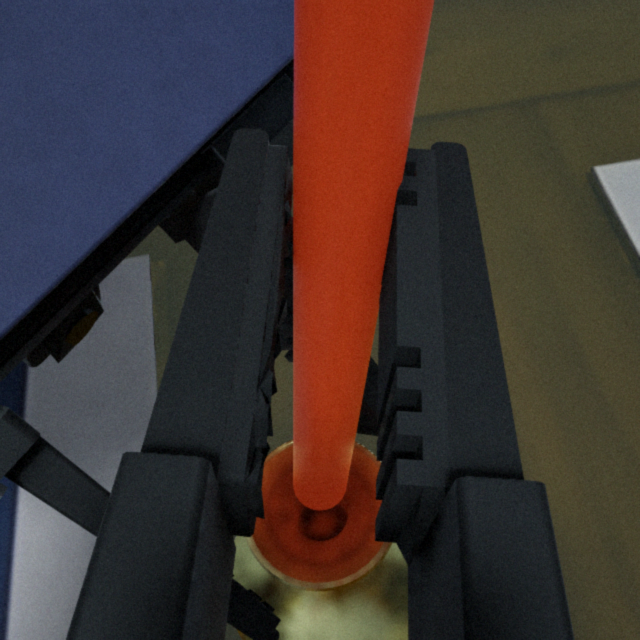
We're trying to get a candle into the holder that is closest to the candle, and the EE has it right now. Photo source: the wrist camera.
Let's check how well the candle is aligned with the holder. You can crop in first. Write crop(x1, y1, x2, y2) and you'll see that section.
crop(200, 300, 480, 580)
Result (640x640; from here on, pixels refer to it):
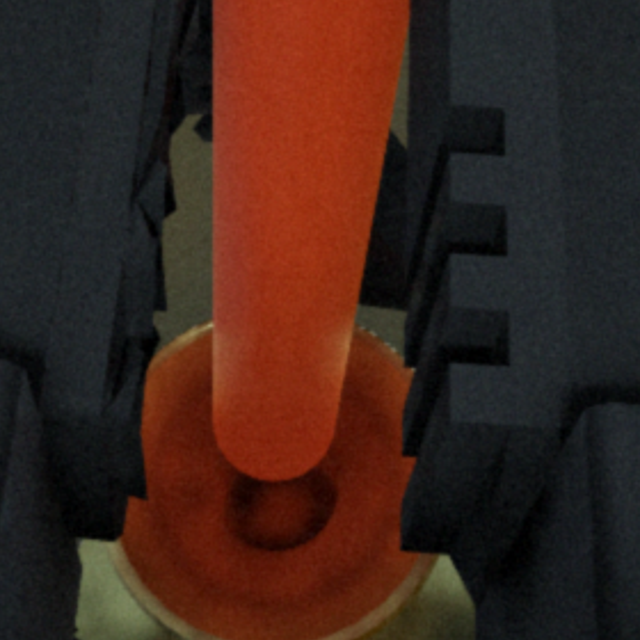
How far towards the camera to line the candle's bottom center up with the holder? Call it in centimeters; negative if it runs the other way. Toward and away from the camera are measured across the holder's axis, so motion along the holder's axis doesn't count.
0.30
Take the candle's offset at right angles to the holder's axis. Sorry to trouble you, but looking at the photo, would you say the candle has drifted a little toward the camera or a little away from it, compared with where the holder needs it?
away
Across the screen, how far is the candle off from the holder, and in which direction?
1.0 mm to the right
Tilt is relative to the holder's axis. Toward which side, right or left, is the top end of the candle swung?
right
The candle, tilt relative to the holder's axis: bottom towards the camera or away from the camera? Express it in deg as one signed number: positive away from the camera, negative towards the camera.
0.0
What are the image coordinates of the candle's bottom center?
(273, 424)
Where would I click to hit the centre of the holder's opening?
(273, 472)
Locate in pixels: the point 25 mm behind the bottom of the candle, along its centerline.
(283, 319)
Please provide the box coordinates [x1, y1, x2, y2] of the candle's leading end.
[212, 366, 334, 484]
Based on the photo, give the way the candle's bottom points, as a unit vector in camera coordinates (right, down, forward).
[-0.03, 0.55, 0.83]
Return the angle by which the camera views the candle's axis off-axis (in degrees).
19.5
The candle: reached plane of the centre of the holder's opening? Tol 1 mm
No
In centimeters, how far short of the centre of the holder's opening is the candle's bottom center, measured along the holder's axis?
0.48 cm
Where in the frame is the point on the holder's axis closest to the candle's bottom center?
(269, 457)
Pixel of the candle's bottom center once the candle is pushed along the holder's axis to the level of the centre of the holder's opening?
(276, 439)
